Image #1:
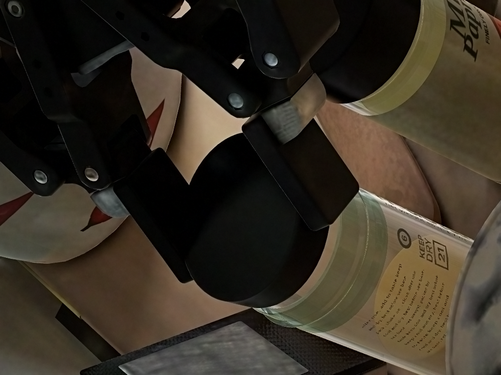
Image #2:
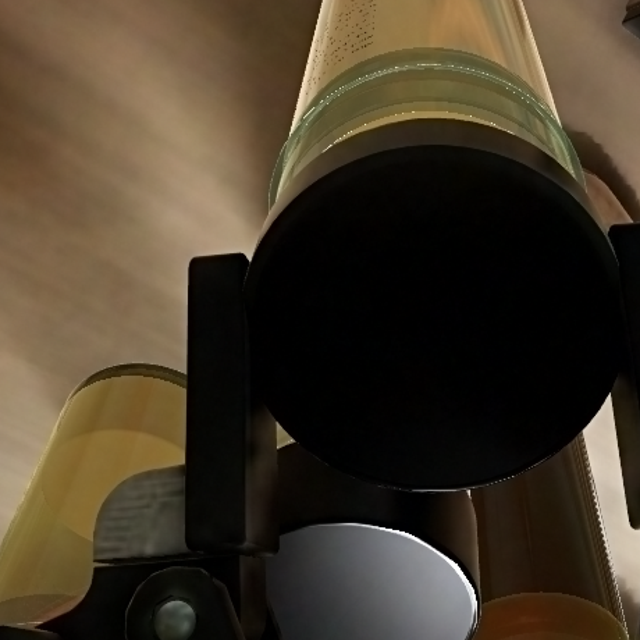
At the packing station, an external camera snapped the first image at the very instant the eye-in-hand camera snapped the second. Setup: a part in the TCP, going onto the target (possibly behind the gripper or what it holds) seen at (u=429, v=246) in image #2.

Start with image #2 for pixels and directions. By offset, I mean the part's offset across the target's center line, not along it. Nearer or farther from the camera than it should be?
farther

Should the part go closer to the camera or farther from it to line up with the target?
Closer

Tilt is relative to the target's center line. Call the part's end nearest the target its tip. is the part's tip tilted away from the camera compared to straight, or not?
yes

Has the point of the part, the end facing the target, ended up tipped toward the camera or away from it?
Away from it

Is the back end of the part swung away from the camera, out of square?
No
